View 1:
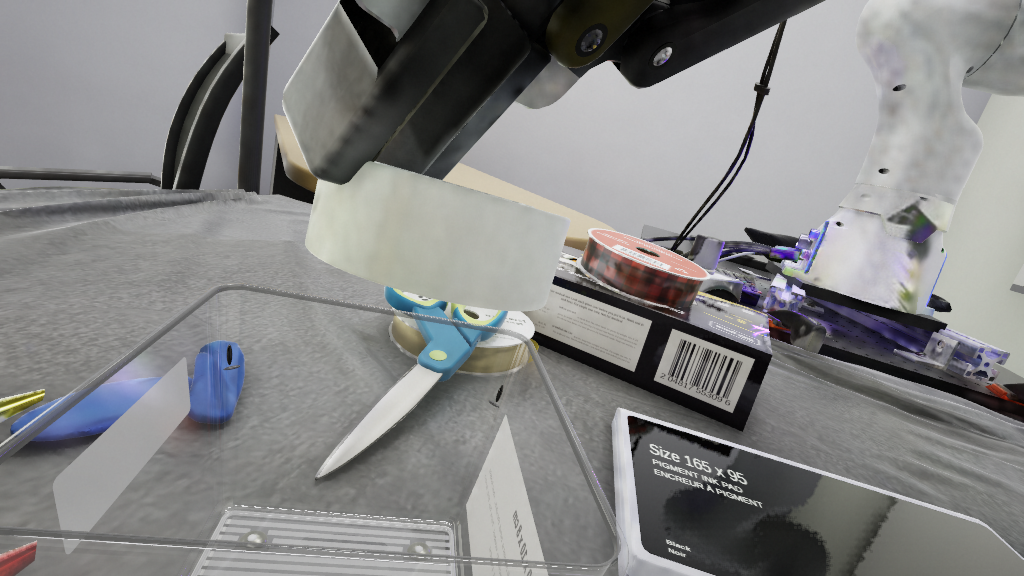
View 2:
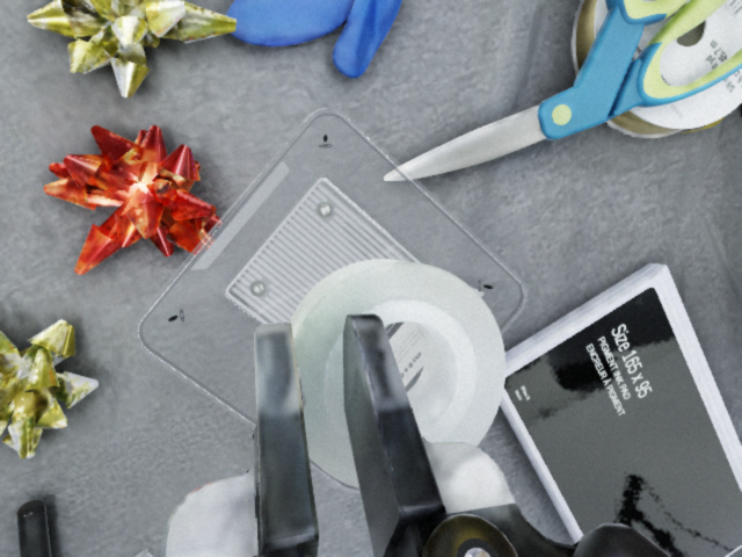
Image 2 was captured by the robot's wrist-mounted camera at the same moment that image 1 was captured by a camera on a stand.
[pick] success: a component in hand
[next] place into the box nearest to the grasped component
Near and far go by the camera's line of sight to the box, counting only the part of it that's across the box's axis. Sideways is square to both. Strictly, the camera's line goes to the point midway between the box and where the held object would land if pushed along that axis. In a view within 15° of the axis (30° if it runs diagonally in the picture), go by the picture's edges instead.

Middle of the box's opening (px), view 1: [367, 381]
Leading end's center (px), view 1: [430, 271]
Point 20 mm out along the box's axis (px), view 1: [382, 302]
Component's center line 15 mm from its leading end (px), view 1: [447, 205]
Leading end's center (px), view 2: [380, 356]
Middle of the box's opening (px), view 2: [344, 314]
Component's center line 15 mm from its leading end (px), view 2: [397, 373]
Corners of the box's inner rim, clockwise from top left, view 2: [326, 103], [530, 294], [359, 496], [130, 336]
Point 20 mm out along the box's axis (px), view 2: [350, 329]
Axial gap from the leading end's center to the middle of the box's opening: 29.0 mm
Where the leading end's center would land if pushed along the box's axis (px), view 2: [365, 329]
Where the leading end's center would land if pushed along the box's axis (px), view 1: [406, 385]
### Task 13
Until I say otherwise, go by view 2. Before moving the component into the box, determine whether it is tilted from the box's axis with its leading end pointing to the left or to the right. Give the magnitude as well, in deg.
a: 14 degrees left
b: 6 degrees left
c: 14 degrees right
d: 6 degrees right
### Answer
b
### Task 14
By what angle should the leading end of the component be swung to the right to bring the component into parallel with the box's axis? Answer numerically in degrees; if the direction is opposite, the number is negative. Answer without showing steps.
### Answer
6
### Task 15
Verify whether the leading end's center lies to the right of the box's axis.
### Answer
Yes
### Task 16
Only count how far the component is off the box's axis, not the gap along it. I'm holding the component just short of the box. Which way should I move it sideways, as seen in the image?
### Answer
Left.
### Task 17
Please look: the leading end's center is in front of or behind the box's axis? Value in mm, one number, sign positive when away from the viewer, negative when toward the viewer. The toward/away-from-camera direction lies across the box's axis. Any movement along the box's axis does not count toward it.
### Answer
8.0
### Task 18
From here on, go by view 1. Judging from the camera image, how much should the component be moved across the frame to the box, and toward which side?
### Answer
9.0 mm toward the left
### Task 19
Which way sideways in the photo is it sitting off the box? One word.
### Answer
right
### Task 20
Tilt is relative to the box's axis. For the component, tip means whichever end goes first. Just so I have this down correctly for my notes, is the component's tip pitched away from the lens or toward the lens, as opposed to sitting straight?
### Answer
Toward
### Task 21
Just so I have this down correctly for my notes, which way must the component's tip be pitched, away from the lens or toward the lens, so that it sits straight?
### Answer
Away
